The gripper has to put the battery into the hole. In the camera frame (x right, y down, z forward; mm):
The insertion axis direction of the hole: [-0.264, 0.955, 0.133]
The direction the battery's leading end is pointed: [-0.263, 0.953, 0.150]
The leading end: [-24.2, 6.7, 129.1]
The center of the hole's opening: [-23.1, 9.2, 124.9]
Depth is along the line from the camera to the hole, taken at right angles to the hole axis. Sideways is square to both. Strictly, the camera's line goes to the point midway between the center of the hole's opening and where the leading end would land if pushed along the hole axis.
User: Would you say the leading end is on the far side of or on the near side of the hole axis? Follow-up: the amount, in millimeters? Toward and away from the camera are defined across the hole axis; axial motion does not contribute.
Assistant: 4.6 mm to the far side

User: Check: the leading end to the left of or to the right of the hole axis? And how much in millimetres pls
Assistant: 1.0 mm left

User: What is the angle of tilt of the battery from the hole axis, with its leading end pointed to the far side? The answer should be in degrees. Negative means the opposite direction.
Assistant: 1.0
